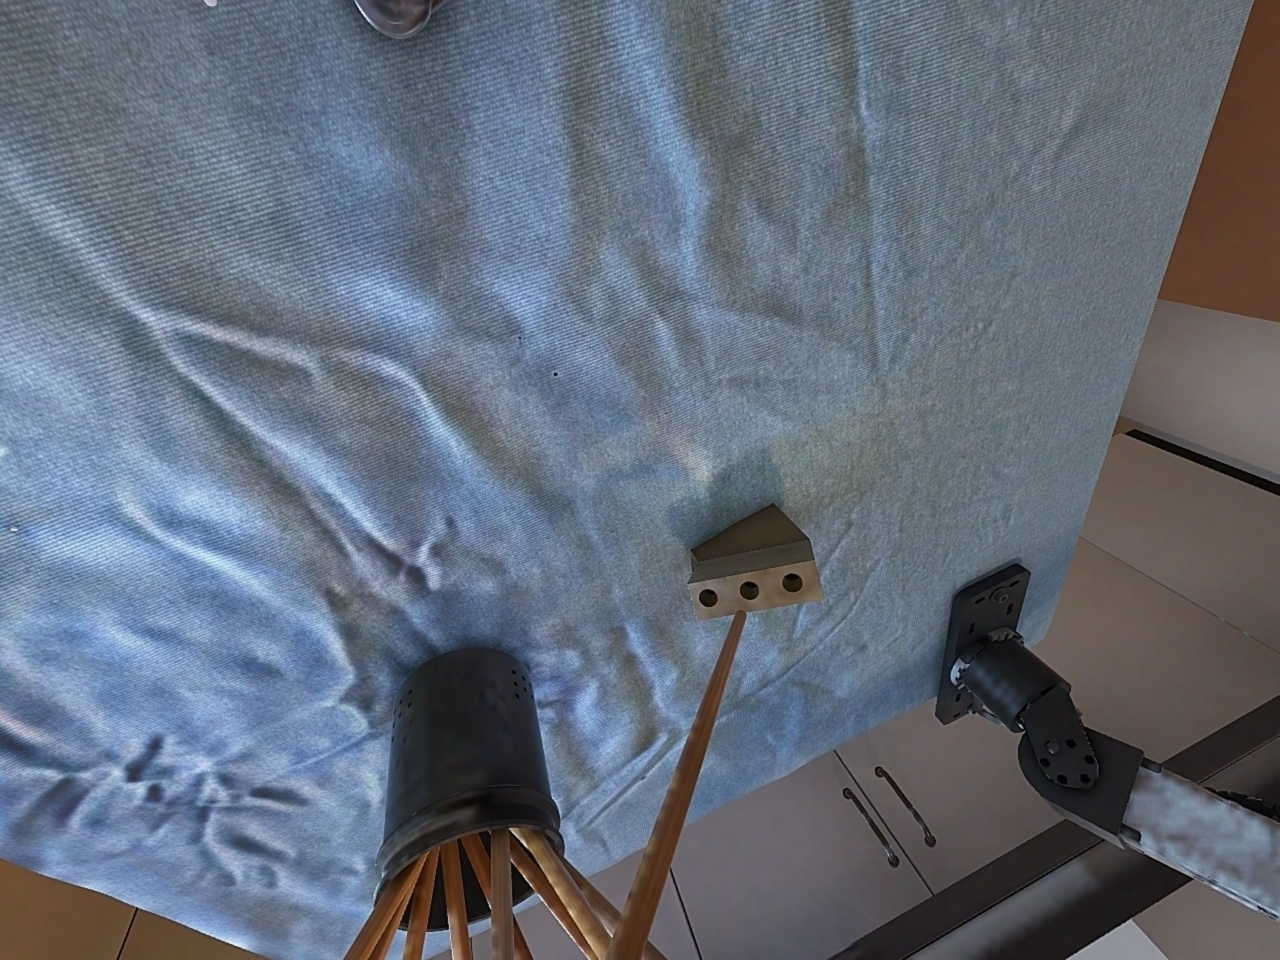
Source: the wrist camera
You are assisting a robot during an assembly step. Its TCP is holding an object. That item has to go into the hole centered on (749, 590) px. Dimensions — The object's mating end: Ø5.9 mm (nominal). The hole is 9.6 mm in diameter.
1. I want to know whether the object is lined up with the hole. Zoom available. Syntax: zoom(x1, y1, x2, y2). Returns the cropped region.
zoom(690, 560, 790, 660)
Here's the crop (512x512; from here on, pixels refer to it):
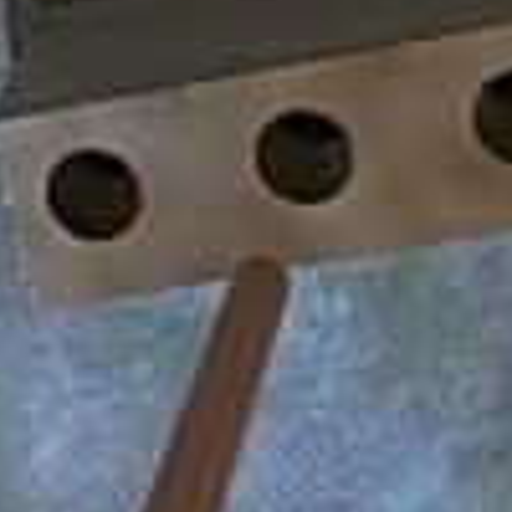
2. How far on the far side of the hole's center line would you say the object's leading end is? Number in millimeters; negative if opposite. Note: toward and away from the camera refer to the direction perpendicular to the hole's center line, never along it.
8.2
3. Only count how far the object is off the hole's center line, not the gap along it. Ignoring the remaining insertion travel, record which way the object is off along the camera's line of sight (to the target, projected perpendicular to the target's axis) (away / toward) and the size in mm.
Away, 8.2 mm
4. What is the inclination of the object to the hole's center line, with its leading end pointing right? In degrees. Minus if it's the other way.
5
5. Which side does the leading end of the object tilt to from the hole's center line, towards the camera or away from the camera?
Towards
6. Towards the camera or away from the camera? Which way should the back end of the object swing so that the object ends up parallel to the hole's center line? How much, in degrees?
7° towards
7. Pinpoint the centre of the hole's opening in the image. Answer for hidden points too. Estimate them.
(304,157)
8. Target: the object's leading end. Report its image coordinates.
(263,277)
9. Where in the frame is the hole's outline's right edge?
(354,167)
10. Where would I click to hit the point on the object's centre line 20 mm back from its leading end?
(225,386)
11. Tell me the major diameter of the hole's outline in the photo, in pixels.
103
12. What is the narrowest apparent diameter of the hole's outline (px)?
94
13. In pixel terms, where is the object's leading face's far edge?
(259,304)
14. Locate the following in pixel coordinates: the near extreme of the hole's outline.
(311,110)
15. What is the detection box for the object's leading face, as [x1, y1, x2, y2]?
[233, 249, 293, 305]
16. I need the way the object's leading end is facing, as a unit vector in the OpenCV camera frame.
[0.34, -0.25, 0.91]
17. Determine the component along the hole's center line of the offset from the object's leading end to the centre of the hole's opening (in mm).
11.8
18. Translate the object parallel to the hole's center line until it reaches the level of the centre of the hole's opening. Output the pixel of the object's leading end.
(271,231)
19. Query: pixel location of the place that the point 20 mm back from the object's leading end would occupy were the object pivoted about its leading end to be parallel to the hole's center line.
(248,364)
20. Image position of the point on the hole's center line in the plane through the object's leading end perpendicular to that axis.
(298,199)
